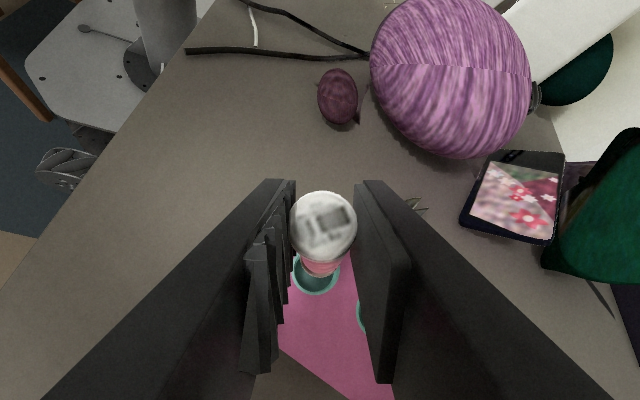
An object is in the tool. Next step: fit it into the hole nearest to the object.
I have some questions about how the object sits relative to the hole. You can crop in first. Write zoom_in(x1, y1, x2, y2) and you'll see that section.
zoom_in(270, 180, 390, 300)
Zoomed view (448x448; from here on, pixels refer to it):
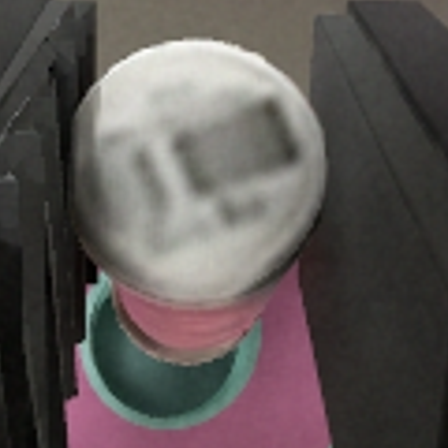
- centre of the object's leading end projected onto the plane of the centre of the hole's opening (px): (186, 287)
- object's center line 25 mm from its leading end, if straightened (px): (203, 254)
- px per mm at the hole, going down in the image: 7.5

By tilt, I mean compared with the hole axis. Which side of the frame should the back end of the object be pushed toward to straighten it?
Right
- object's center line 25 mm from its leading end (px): (191, 246)
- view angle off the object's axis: 9 deg

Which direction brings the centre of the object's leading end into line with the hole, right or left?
left

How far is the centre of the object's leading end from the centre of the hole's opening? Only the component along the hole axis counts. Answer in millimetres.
Hard to tell from nearly end-on: roughly 0 to 14 mm. A look from the side would settle it.

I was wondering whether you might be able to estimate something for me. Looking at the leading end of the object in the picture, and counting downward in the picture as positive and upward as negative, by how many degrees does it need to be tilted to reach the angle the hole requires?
-2°

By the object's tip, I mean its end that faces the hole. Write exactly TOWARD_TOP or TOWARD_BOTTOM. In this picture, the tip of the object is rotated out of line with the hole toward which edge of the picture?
TOWARD_BOTTOM
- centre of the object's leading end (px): (189, 282)
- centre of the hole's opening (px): (170, 330)

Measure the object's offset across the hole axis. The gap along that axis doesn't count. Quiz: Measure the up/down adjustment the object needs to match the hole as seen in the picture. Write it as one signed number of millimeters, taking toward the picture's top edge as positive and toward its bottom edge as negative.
-5.8 mm

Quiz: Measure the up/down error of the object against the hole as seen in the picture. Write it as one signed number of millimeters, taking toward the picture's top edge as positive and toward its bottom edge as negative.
+5.8 mm
